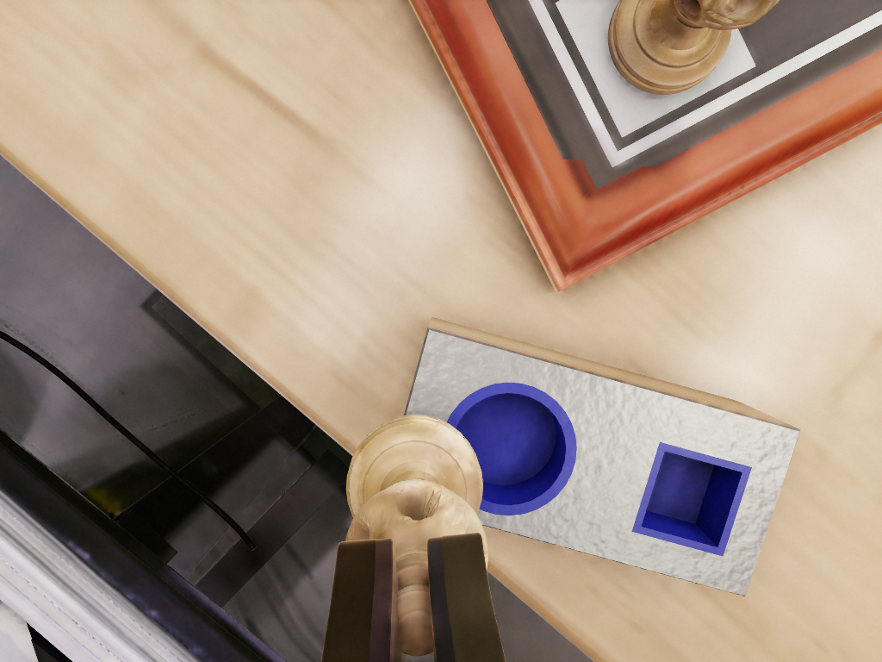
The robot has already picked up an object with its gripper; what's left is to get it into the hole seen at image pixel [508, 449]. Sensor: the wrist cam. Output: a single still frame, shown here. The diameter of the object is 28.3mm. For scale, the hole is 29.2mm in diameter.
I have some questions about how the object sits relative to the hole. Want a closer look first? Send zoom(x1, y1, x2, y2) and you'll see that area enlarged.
zoom(210, 182, 690, 662)
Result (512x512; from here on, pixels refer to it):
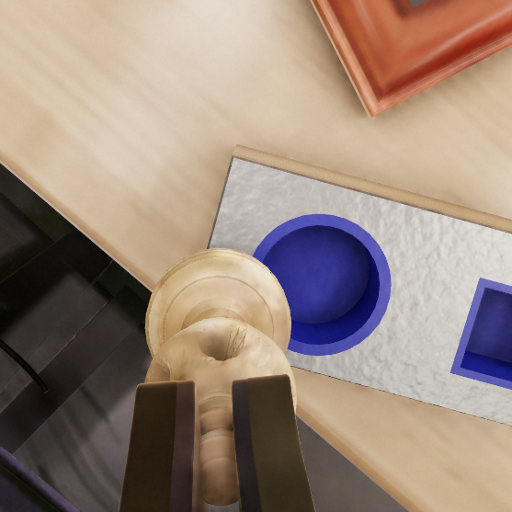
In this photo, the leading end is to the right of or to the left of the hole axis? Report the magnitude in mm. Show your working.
Leading end at (218, 316), hole at (318, 285)
Gap along the axis ≈ 27.1 mm
Pushed straight in, it lands at (224, 281)
Its miss has a component of 93.3 px to the left
Scale that way ≈ 4.16 px/mm
Offset = 93.3 / 4.16 = 22.4 mm
=> left, 22.4 mm
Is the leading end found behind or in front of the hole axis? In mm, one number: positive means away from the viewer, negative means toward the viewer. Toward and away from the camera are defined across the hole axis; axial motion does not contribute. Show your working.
Leading end at (218, 316), hole at (318, 285)
Gap along the axis ≈ 27.1 mm
Pushed straight in, it lands at (224, 281)
Its miss has a component of 10.3 px toward the viewer
Scale that way ≈ 4.08 px/mm
Offset = 10.3 / 4.08 = 2.5 mm
=> -2.5
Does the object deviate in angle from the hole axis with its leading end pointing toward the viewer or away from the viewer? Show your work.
Leading end at (218, 316)
50 mm back along its center line: (217, 413)
If it were straight, that would be at (197, 435)
The difference has a component of 20.1 px toward the viewer
At about 7.32 px/mm, that's 20.1 / 7.32 = 2.7 mm
Its tail end leans asin(2.7 / 50) = 3° that way, so its leading end points away from the viewer
=> away
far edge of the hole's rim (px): (322, 344)
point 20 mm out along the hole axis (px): (326, 310)
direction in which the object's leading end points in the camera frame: [-0.04, -0.03, 1.00]
